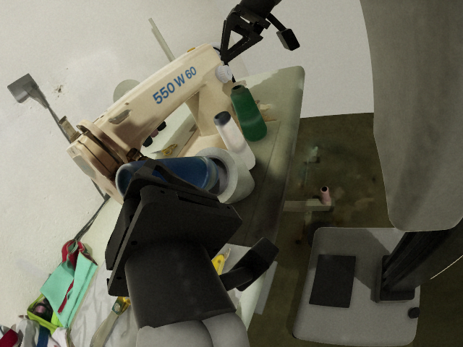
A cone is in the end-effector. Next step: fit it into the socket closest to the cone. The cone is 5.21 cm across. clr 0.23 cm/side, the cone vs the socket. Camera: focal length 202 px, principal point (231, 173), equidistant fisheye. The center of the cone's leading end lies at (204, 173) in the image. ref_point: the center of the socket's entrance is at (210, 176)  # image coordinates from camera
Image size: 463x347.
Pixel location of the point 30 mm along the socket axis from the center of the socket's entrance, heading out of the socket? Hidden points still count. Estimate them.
(199, 176)

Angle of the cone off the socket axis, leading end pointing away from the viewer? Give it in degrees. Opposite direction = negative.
3

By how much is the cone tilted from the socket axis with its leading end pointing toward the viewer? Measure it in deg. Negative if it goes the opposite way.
-3

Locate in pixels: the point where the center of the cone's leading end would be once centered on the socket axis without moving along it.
(208, 176)

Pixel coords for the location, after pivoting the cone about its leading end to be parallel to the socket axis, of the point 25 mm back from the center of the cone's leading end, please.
(195, 173)

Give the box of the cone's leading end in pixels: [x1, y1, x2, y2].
[191, 158, 218, 189]

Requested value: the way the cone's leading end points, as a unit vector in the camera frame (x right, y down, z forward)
[0.37, -0.05, 0.93]

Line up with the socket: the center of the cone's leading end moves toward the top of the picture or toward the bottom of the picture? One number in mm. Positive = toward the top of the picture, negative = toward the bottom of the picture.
-3.6

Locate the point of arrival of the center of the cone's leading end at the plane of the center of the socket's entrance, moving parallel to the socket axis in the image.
(206, 173)

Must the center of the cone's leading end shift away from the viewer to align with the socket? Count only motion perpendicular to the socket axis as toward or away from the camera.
no

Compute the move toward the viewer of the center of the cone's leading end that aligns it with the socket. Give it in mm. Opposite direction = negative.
7.0

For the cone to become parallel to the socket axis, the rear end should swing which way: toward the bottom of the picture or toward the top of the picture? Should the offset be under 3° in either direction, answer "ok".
up

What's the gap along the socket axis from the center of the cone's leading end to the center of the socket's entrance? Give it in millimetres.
Hard to tell from this far: about 0 to 20 mm. A closer look would help.
